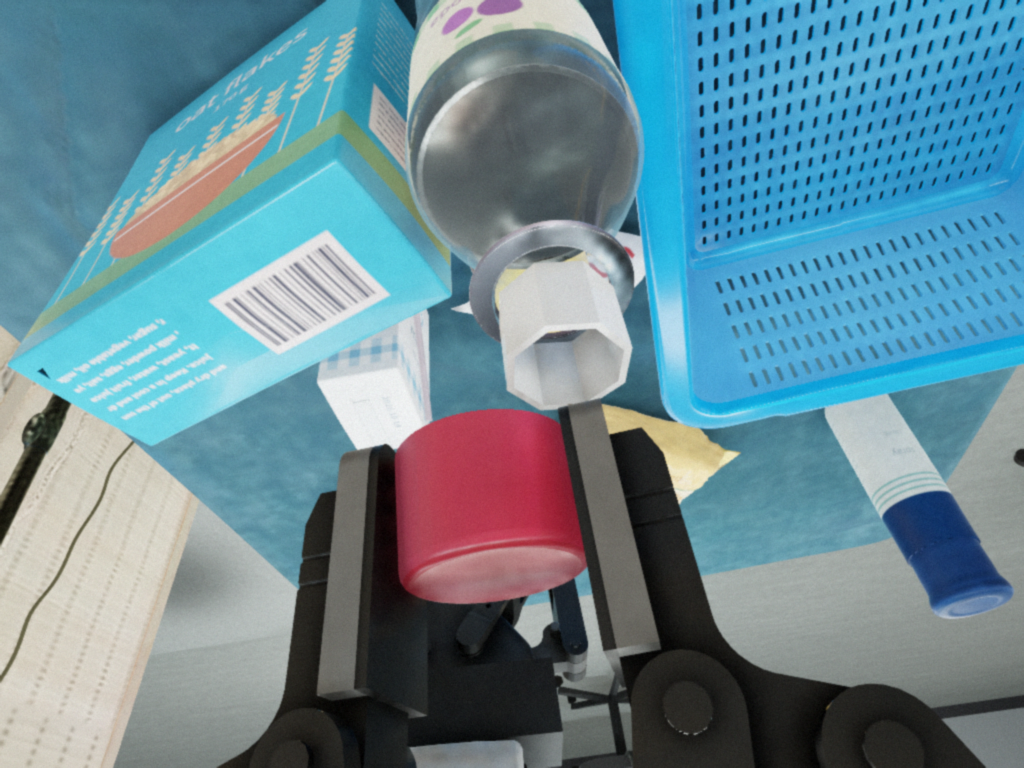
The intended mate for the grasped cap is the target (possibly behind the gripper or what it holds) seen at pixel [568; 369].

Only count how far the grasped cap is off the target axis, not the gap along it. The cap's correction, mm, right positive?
16.8 mm
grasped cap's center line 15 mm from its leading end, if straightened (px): [489, 535]

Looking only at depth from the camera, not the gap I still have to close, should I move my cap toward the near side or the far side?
Toward the near side.
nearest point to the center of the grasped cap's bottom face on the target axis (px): [582, 436]

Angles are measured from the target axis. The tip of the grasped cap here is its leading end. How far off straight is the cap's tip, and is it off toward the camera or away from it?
8°, toward the camera

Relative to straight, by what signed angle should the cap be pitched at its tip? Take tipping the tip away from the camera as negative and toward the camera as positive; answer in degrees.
-8°
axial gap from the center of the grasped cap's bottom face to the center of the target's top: 15.5 mm
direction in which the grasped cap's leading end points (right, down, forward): [-0.13, -0.83, 0.55]
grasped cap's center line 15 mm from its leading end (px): [494, 540]
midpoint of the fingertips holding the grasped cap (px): [487, 485]
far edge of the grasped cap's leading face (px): [493, 490]
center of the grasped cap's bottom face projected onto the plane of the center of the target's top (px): [478, 387]

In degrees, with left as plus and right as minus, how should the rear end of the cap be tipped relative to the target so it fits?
+2°

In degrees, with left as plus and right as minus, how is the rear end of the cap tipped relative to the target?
-2°
